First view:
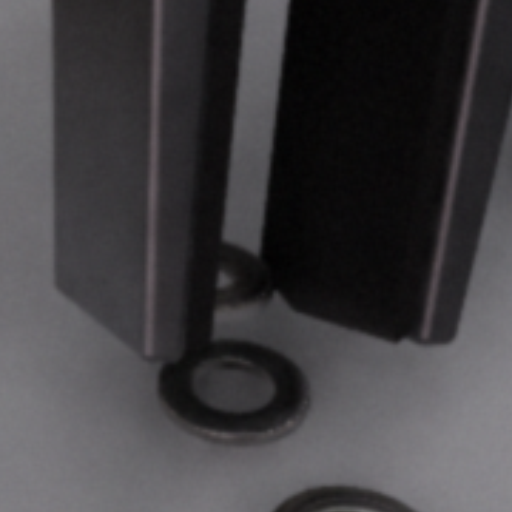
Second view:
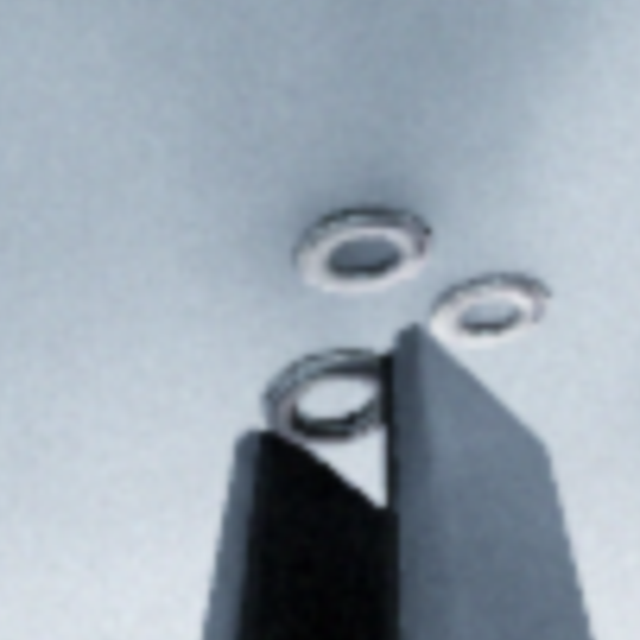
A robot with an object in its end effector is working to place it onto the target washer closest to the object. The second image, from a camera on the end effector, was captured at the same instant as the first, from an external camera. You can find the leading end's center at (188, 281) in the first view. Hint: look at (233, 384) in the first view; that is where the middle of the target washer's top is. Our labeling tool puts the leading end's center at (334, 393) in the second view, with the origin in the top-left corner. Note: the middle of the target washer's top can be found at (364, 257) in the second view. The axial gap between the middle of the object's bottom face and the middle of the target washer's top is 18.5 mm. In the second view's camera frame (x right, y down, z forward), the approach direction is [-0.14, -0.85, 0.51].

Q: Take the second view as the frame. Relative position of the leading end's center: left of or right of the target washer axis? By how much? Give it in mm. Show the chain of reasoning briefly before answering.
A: Leading end at (334, 393), target washer at (364, 257)
Gap along the axis ≈ 18.5 mm
Pushed straight on, it lands at (319, 278)
Its miss has a component of 48.1 px left
Scale that way ≈ 7.08 px/mm
Offset = 48.1 / 7.08 = 6.8 mm
Answer: left, 6.8 mm
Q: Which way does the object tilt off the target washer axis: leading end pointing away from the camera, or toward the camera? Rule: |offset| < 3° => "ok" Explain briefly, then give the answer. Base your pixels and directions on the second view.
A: If it were straight, the object would be seen about 64° from end-on
It's seen about 54° from end-on
Its tail end leans 64 - 54 = 10° toward the camera, so its leading end points away from the camera
Answer: away
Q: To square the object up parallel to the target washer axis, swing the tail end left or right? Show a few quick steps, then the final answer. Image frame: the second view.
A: Leading end at (334, 393)
10 mm back along its center line: (345, 455)
If it were straight, that would be at (342, 462)
The difference has a component of 3.9 px right
At about 7.72 px/mm, that's 3.9 / 7.72 = 0.5 mm
Its tail end leans asin(0.5 / 10) = 3° that way, so its leading end points left
Answer: left
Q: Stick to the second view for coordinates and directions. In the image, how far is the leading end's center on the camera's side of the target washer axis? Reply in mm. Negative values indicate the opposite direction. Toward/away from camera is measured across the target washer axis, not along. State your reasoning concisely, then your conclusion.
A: The second view: leading end at (334, 393), target washer at (364, 257)
The first view: leading end at (188, 281), target washer at (233, 384)
Let g be the gap along the axis, d the offset away from the second view's camera, and s the offset to the right in the second view
s ≈ -6.8 mm
In the second view it looks 17.5 mm out along the axis: 0.84 g + 0.54 d + 0.01 s = 17.5
In the first view it looks 11.7 mm out along the axis: 0.74 g - 0.66 d - 0.07 s = 11.7
Solving: g = 18.5 mm, d = 3.7 mm
Answer: -3.7
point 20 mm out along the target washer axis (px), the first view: (254, 264)
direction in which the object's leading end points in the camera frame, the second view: [-0.18, -0.74, 0.65]
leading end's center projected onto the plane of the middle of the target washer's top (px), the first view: (174, 390)
